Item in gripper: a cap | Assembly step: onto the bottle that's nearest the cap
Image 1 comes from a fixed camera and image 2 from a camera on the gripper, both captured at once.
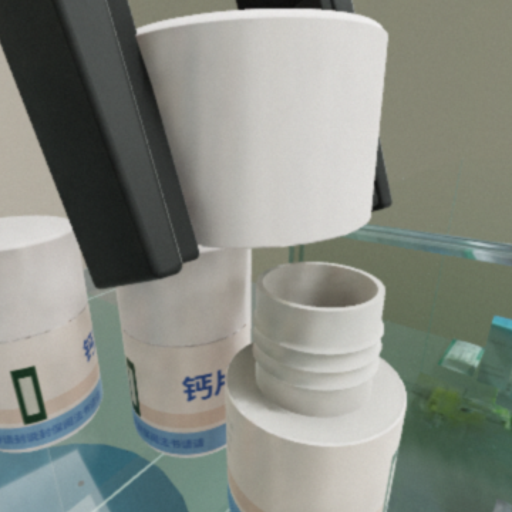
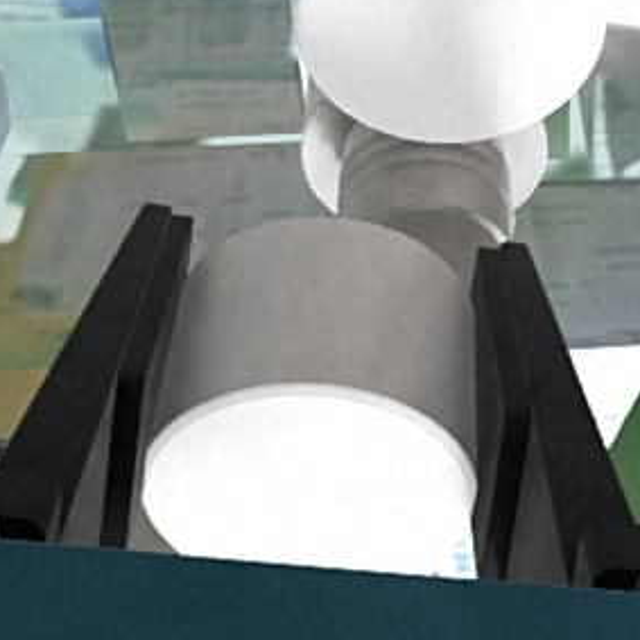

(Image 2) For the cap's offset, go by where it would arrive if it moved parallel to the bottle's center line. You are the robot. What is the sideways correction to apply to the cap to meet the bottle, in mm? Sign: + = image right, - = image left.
+13.9 mm

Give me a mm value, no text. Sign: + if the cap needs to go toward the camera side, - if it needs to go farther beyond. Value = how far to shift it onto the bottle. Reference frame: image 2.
-6.6

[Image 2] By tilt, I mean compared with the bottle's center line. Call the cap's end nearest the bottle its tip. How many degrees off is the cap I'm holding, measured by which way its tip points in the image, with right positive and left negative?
2°

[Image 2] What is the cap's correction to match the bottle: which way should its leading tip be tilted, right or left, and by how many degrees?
Left, 2 degrees
